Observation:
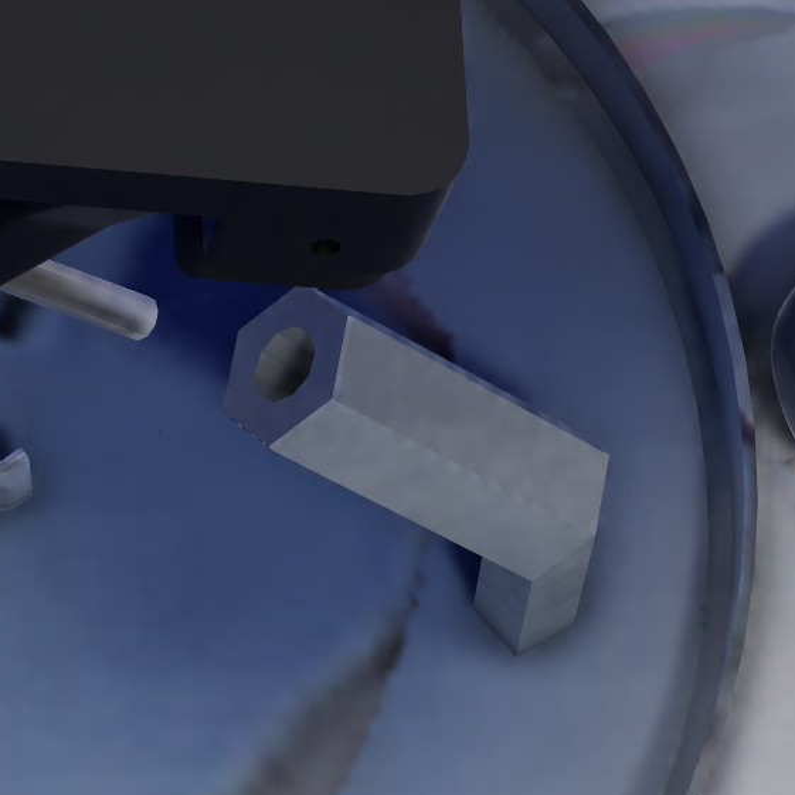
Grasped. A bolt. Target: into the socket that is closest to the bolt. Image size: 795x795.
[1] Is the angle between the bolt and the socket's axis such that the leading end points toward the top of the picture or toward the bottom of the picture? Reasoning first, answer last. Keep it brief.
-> Leading end at [142, 318]
10 mm back along its center line: [69, 291]
If it were straight, that would be at [75, 283]
The difference has a component of 9.7 px toward the bottom of the picture
At about 9.78 px/mm, that's 9.7 / 9.78 = 1.0 mm
Its back end leans asin(1.0 / 10) = 6° that way, so its leading end points toward the top of the picture
=> up

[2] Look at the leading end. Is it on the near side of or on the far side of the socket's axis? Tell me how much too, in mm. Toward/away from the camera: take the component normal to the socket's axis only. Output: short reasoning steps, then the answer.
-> Leading end at [142, 318], socket at [284, 364]
Gap along the axis ≈ 12.6 mm
Pushed straight in, it lands at [224, 360]
Its miss has a component of 54.3 px to the far side
Scale that way ≈ 6.21 px/mm
Offset = 54.3 / 6.21 = 8.7 mm
=> 8.7 mm to the far side

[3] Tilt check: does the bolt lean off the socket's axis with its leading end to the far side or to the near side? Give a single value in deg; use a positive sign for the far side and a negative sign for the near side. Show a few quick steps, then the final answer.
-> If it were straight, the bolt would be seen about 51° from end-on
It's seen about 52° from end-on
Its back end leans 52 - 51 = 1° to the far side, so its leading end points to the near side
=> -1
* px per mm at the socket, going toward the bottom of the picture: 9.6
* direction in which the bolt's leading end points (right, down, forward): [0.71, 0.26, 0.65]
